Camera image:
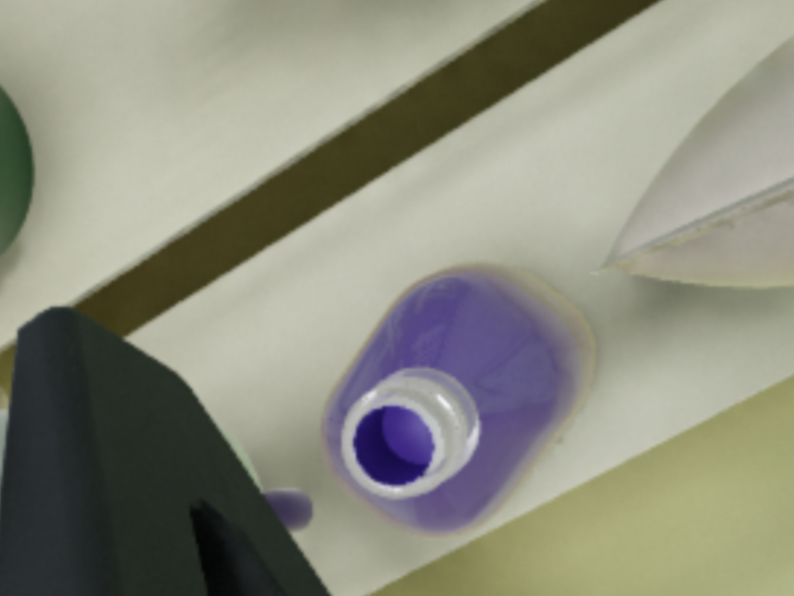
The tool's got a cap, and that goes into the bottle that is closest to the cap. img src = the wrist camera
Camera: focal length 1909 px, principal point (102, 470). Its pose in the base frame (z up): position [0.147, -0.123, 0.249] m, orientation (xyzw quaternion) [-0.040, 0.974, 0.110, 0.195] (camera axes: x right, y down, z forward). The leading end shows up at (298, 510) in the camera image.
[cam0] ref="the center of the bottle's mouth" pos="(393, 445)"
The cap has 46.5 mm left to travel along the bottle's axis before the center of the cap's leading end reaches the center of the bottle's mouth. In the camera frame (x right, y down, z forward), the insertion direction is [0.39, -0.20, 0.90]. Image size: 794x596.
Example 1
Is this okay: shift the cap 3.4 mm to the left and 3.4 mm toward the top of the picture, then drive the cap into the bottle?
Not yet. That move goes the wrong way. Tilt the cap's tail end 5 deg to the right and 10 deg toward the bottom of the picture, pivoting on its leading end. Shift the cap 3.4 mm to the left and 3.4 mm toward the bottom of the picture. Then guide it straight in.

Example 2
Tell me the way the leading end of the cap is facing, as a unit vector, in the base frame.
[-0.09, 0.18, -0.98]

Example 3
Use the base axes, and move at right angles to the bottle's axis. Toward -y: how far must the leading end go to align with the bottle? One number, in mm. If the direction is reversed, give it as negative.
-3.5

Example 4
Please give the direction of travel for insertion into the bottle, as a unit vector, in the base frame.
[0.00, 0.00, -1.00]
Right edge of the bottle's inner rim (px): (433, 449)
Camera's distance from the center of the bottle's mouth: 21.3 cm
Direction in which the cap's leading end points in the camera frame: [0.46, -0.01, 0.89]
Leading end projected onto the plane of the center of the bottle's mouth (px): (424, 417)
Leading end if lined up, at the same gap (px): (260, 544)
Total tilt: 12 deg
